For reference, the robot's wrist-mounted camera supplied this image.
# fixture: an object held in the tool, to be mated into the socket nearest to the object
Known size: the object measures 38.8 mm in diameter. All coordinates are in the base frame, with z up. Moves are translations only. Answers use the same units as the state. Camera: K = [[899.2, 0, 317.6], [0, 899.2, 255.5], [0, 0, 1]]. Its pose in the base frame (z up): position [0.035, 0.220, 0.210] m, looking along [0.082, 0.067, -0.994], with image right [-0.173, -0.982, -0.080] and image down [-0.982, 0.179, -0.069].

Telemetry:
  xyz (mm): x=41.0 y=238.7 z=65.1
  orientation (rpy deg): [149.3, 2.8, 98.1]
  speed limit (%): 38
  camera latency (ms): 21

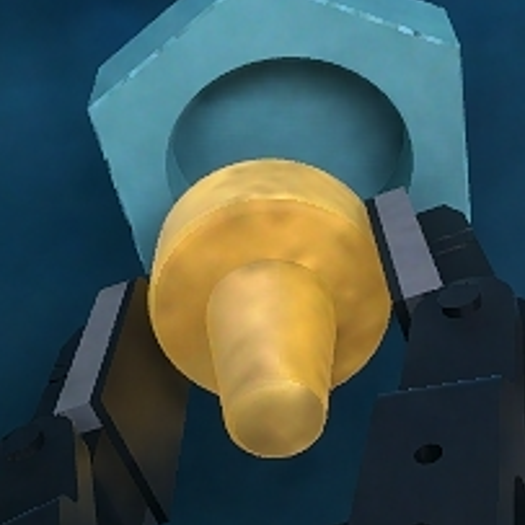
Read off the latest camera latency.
21 ms
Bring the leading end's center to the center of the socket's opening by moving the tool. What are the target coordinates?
x=54.6 y=232.0 z=70.5
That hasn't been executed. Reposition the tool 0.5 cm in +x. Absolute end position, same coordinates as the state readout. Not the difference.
x=46.0 y=238.7 z=65.1
